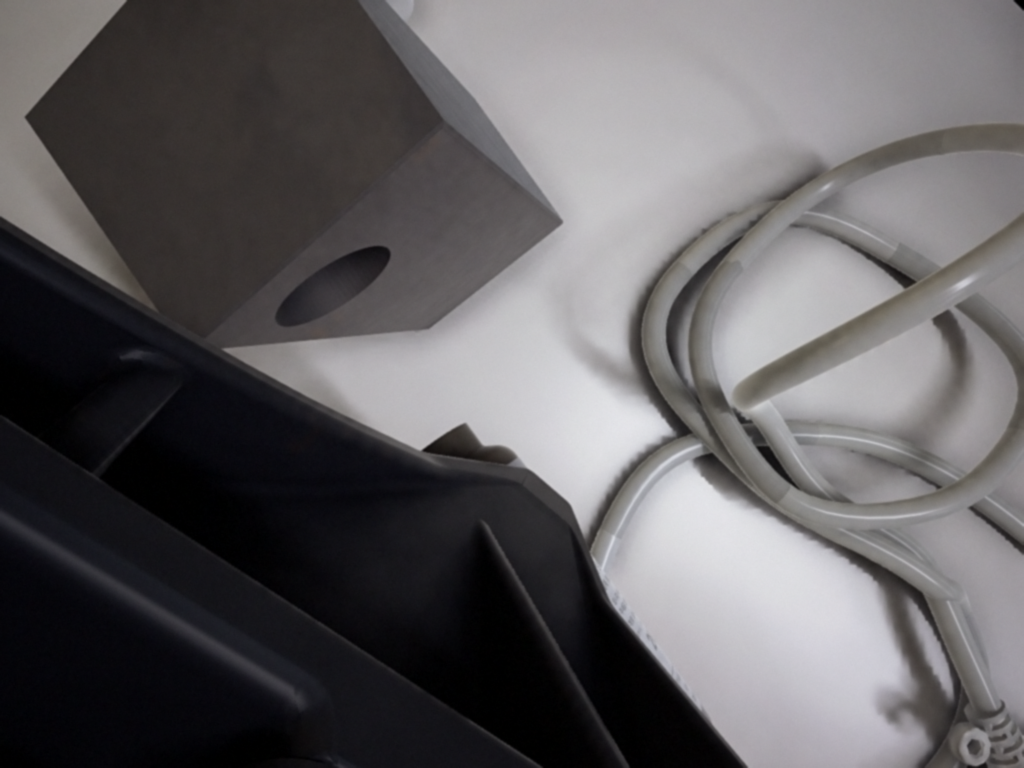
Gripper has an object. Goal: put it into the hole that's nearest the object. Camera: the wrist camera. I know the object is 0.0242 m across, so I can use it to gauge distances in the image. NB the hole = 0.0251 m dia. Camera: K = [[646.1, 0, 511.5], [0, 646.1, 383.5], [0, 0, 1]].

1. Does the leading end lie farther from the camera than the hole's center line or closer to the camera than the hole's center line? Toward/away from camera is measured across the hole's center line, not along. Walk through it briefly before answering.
Leading end at (431, 448), hole at (334, 287)
Gap along the axis ≈ 35.6 mm
Pushed straight in, it lands at (321, 292)
Its miss has a component of 2.8 px closer to the camera
Scale that way ≈ 1.7 px/mm
Offset = 2.8 / 1.7 = 1.6 mm
Final answer: closer

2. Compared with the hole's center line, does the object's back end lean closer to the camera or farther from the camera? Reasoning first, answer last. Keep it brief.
If it were straight, the object would be seen about 88° from end-on
It's seen about 84° from end-on
Its back end leans 88 - 84 = 4° closer to the camera, so its leading end points farther from the camera
Final answer: closer
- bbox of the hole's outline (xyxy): [275, 245, 390, 326]
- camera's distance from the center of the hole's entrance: 12.8 cm
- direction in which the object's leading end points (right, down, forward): [-0.60, -0.80, 0.11]
